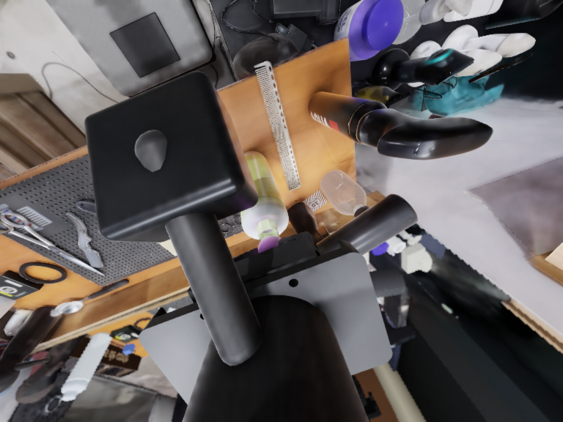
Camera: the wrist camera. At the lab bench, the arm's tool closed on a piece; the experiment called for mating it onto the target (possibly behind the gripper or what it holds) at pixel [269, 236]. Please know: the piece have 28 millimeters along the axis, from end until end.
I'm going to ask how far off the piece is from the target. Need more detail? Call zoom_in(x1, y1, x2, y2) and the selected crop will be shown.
zoom_in(210, 200, 310, 300)
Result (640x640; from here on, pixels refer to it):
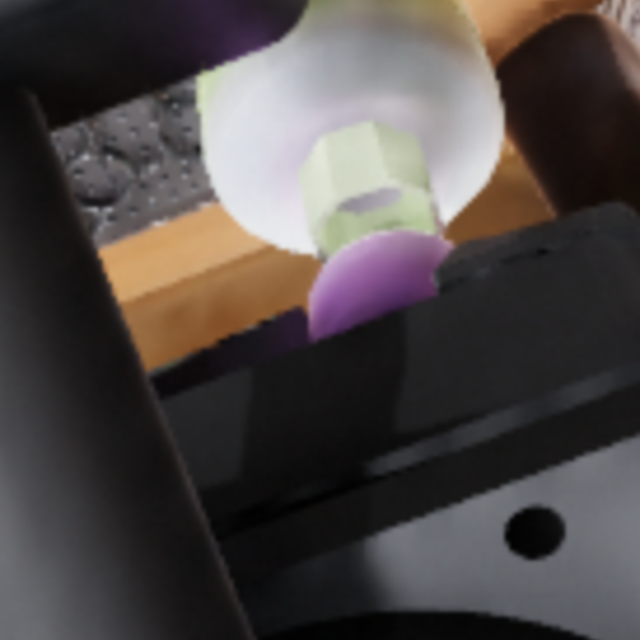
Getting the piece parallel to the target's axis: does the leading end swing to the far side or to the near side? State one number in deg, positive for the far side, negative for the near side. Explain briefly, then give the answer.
Leading end at (394, 296)
10 mm back along its center line: (402, 338)
If it were straight, that would be at (405, 344)
The difference has a component of 5.5 px to the near side
At about 4.29 px/mm, that's 5.5 / 4.29 = 1.3 mm
Its back end leans asin(1.3 / 10) = 7° that way, so its leading end points to the far side
=> -7
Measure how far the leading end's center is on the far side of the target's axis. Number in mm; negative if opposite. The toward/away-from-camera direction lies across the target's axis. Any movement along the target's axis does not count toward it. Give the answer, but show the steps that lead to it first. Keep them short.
Leading end at (394, 296), target at (378, 232)
Gap along the axis ≈ 5.8 mm
Pushed straight on, it lands at (388, 270)
Its miss has a component of 38.5 px to the far side
Scale that way ≈ 4.36 px/mm
Offset = 38.5 / 4.36 = 8.8 mm
=> +8.8
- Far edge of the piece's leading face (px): (408, 358)
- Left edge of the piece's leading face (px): (309, 315)
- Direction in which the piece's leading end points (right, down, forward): [-0.17, -0.48, 0.86]
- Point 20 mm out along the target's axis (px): (399, 327)
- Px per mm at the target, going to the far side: 4.5
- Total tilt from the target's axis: 7 deg
